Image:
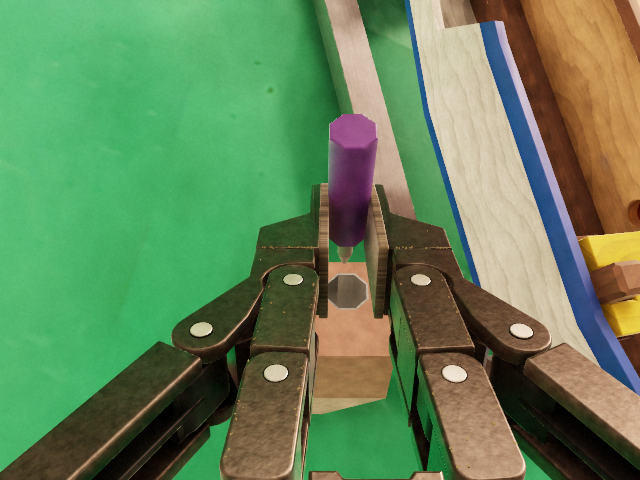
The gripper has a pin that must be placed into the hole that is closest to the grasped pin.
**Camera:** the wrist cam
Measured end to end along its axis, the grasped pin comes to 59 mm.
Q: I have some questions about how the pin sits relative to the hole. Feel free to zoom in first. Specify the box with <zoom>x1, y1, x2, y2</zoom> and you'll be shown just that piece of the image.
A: <zoom>240, 140, 450, 350</zoom>
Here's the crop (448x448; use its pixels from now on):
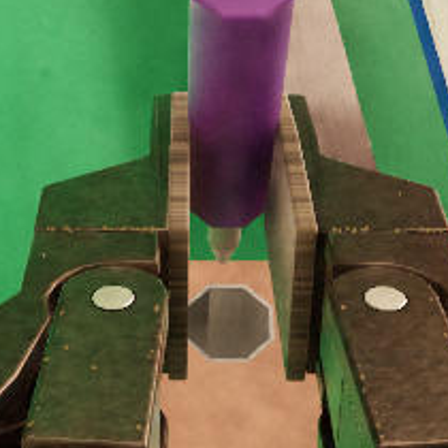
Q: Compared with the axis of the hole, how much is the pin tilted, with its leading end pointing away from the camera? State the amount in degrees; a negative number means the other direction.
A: +5
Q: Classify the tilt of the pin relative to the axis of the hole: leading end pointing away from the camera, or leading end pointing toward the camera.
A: Away
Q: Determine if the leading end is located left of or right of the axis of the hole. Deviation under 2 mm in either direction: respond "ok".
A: ok
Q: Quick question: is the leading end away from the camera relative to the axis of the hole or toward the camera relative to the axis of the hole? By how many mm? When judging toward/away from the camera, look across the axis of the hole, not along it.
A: 3 mm away
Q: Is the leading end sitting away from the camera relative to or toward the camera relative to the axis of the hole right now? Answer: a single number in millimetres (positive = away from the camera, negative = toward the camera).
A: +3
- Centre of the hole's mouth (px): [227, 322]
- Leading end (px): [222, 259]
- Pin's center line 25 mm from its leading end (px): [229, 160]
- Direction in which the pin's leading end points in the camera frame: [0.00, 0.54, 0.84]
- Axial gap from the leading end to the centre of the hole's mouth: 12 mm
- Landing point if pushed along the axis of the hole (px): [219, 304]
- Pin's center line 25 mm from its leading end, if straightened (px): [229, 147]
